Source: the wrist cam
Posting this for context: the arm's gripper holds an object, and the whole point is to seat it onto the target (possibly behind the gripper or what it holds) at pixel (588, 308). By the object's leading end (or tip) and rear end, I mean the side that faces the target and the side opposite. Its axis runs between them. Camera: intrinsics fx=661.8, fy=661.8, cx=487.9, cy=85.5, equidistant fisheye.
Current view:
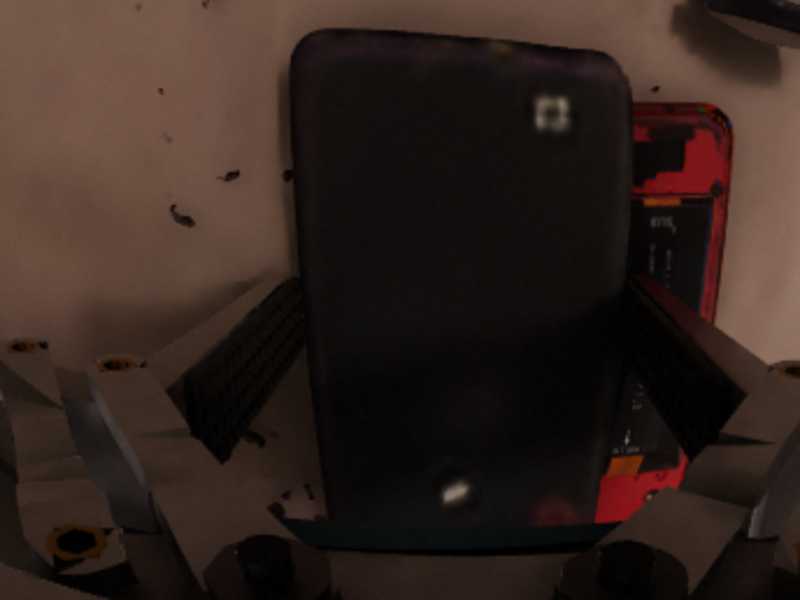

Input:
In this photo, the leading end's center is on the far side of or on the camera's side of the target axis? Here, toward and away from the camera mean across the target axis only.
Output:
Far side
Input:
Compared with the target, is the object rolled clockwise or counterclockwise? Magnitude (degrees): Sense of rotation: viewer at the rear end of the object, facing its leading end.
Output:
1° clockwise
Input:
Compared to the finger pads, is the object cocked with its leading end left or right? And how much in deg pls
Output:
Hard to tell from this view: probably between 47° left and 20° right. A closer look or another angle would help.
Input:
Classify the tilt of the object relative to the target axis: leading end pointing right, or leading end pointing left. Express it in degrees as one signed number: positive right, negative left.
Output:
+1
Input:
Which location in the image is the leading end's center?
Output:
(459, 358)
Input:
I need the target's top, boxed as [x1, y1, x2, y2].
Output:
[452, 113, 730, 465]
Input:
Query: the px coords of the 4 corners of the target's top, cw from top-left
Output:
(452, 113), (730, 113), (691, 451), (455, 465)
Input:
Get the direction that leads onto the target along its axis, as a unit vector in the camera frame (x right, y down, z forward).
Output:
[-0.03, -0.10, 0.99]
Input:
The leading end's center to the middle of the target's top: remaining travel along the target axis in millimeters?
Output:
10.5 mm
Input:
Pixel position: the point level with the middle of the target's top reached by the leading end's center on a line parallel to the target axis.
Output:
(460, 340)
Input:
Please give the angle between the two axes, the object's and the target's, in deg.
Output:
1
